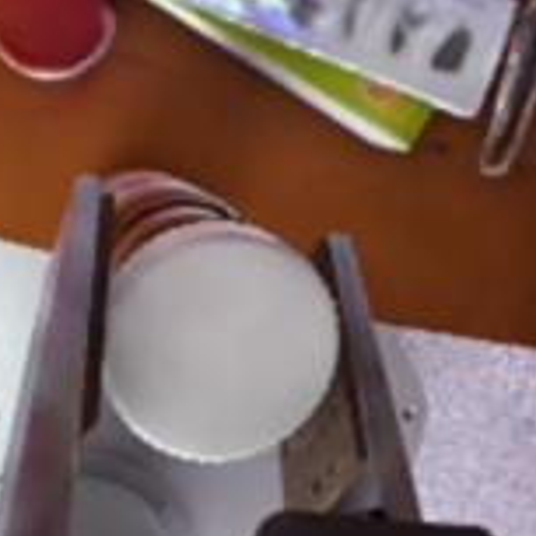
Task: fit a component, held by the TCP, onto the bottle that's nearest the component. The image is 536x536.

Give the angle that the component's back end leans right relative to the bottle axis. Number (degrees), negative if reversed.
-1

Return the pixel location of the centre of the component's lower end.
(210, 333)

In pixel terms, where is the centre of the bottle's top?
(192, 292)

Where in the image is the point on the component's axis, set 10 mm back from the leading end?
(224, 351)

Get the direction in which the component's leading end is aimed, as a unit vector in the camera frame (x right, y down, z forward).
[-0.17, 0.01, 0.99]

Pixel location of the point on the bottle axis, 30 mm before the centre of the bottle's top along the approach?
(232, 331)

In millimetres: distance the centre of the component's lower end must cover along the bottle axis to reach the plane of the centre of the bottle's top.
30.5 mm

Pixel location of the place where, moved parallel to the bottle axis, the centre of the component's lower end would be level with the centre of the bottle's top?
(173, 293)

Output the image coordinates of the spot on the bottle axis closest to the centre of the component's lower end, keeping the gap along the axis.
(232, 331)

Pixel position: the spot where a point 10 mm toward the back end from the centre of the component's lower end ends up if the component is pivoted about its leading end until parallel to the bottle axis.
(225, 349)
